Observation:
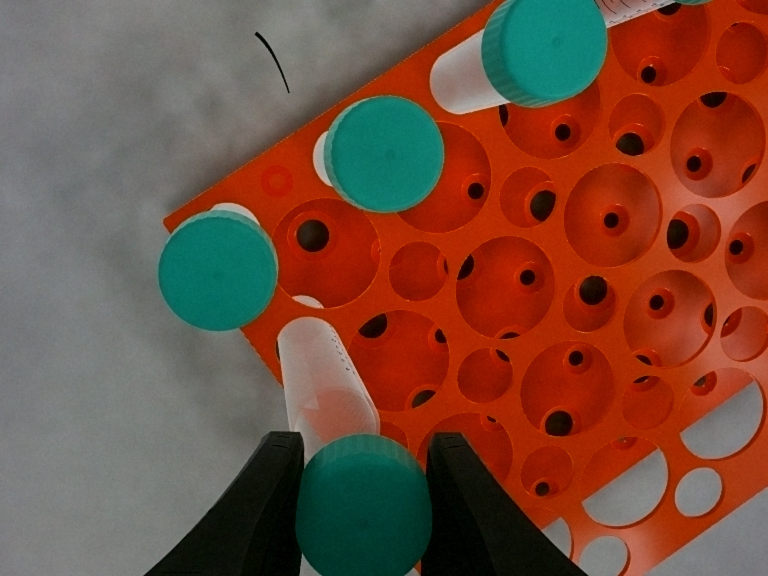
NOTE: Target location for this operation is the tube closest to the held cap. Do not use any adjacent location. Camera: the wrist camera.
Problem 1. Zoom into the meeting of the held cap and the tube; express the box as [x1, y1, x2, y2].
[220, 326, 470, 576]
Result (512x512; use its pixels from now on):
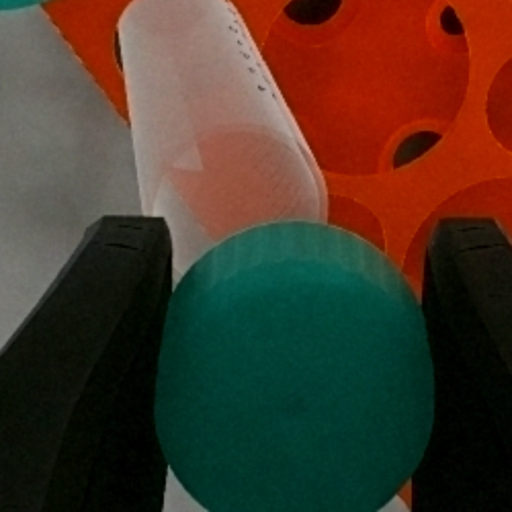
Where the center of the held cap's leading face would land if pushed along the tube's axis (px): (263, 252)
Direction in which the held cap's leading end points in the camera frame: [-0.04, -0.04, 1.00]
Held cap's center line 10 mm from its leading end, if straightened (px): (312, 418)
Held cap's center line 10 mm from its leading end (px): (295, 402)
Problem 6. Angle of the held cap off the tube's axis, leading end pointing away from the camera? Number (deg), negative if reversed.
9.0
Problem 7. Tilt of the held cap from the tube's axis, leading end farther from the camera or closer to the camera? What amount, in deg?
Farther, 9.0°
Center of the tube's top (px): (237, 212)
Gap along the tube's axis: 20 mm
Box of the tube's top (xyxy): [144, 122, 328, 300]
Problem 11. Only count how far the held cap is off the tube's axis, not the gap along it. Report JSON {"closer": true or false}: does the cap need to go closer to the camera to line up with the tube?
{"closer": true}
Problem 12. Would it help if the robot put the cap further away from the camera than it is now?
No
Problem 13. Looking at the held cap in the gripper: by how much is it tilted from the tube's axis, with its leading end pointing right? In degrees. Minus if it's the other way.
5.0
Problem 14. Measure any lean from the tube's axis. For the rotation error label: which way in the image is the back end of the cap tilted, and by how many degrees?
Left, 5.0°
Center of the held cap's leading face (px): (293, 353)
